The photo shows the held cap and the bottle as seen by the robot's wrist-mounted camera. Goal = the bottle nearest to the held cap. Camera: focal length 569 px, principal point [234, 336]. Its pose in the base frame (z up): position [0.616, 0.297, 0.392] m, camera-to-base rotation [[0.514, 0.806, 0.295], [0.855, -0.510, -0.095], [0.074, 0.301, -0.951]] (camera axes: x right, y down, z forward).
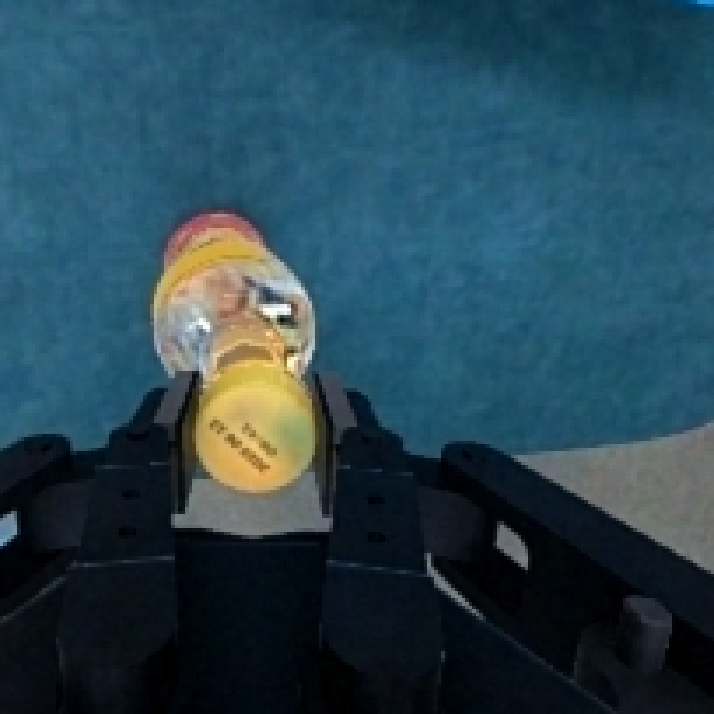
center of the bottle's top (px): [246, 375]
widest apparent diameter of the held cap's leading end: 114 px
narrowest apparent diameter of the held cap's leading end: 103 px
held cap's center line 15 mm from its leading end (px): [254, 438]
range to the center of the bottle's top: 18.8 cm
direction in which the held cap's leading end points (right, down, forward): [0.05, -0.30, 0.95]
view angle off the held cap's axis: 25°
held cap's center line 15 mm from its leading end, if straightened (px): [262, 438]
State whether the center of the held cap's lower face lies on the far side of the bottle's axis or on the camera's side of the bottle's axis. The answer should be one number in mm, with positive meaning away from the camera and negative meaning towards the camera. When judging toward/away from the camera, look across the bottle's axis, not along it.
-2.9
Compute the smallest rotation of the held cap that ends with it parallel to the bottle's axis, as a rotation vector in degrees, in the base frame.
[-6, 4, 0]
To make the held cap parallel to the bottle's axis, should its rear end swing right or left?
right
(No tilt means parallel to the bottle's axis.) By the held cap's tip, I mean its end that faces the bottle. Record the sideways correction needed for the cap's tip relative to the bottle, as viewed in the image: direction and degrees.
Left, 7°
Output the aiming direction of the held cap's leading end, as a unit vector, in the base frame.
[0.06, 0.10, -0.99]
